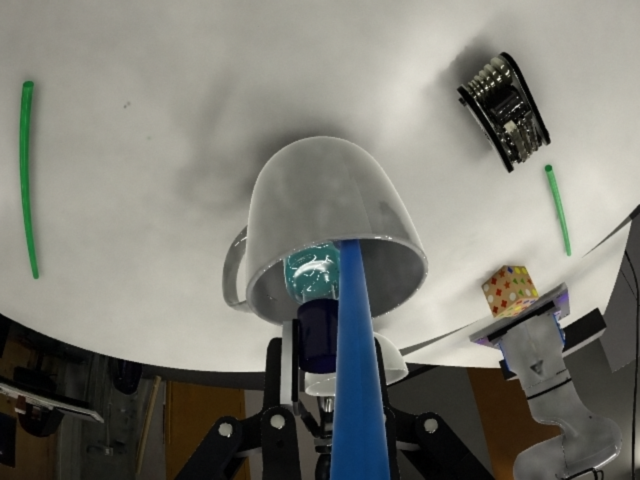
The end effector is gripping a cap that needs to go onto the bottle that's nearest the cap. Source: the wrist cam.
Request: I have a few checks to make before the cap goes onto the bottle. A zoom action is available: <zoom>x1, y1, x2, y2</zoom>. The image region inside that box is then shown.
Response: <zoom>230, 250, 390, 410</zoom>
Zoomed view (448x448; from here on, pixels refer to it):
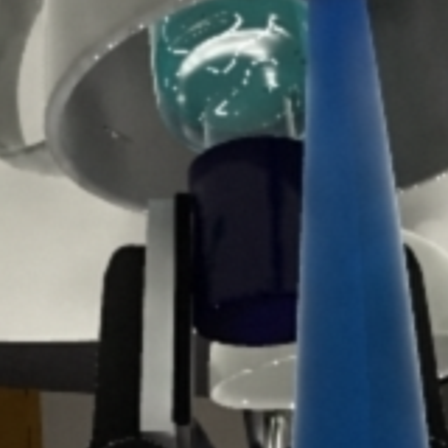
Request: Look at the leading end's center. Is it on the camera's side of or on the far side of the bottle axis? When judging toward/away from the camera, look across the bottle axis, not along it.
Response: camera's side
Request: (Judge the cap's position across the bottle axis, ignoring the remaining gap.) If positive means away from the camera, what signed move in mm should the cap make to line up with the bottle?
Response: +1.9 mm
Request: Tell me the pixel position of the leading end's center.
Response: [255, 171]
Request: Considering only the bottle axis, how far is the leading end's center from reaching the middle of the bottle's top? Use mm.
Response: 12.6 mm
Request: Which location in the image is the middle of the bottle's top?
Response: [246, 110]
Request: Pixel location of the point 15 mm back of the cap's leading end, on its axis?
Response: [264, 254]
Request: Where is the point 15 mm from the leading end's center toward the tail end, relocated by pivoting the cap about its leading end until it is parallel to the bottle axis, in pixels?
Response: [268, 257]
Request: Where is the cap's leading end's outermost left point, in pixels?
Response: [187, 178]
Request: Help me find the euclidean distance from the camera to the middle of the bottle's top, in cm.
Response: 14.8 cm
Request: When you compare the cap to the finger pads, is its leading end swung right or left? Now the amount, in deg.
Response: 3° left
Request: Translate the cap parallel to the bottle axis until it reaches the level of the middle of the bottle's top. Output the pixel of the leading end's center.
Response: [246, 104]
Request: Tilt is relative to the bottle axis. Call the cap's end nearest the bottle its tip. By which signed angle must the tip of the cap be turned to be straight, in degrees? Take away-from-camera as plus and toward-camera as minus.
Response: -5°
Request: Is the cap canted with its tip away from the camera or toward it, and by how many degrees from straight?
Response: Tip away from the camera, 5°
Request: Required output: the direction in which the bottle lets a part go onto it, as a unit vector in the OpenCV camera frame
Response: [-0.13, -0.77, 0.62]
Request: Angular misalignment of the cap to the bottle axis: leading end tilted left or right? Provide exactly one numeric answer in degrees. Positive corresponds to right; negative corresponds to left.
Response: 2
